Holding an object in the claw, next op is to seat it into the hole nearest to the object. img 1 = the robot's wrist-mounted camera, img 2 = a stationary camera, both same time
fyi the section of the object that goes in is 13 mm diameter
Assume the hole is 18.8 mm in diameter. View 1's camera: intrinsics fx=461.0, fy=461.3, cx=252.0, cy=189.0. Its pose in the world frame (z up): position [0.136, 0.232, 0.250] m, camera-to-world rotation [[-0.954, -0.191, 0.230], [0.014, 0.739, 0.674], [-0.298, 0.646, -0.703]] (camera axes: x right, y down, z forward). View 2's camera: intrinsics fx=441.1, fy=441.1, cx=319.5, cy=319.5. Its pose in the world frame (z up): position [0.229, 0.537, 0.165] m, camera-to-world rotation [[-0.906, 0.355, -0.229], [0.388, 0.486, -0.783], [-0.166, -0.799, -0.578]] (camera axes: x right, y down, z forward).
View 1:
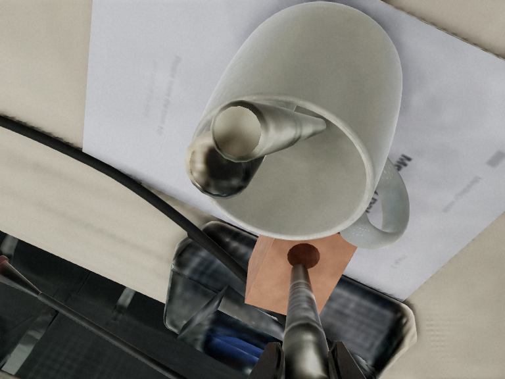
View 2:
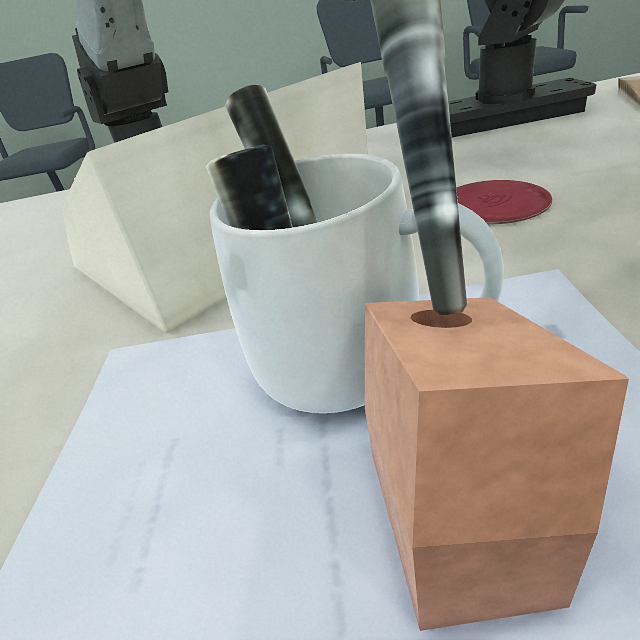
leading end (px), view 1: (299, 270)
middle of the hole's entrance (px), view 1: (303, 256)
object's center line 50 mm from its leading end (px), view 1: (302, 310)
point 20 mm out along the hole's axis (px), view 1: (305, 278)
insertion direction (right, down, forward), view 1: [0.05, -0.48, 0.88]
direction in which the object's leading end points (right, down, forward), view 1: [0.07, -0.21, 0.97]
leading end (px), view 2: (450, 313)
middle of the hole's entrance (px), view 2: (440, 318)
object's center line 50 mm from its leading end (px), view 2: (426, 145)
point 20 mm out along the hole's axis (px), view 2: (444, 255)
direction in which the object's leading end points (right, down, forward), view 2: [0.16, 0.99, 0.05]
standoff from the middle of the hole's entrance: 4 mm
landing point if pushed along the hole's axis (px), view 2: (450, 325)
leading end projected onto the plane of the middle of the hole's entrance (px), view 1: (299, 266)
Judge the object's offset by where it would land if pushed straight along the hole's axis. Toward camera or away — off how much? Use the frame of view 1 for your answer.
7 mm away from the camera.
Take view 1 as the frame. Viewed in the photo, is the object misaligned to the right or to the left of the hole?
Left
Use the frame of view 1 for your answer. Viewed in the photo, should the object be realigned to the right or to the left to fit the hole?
Right
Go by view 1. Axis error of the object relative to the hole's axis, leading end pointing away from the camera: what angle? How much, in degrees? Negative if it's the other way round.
17
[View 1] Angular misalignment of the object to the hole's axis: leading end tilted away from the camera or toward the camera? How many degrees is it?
away, 17°
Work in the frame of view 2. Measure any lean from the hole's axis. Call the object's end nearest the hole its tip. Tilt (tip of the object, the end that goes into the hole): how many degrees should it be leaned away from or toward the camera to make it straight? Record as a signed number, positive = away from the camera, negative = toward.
12°
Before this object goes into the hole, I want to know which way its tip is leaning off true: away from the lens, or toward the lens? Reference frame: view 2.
Toward the lens
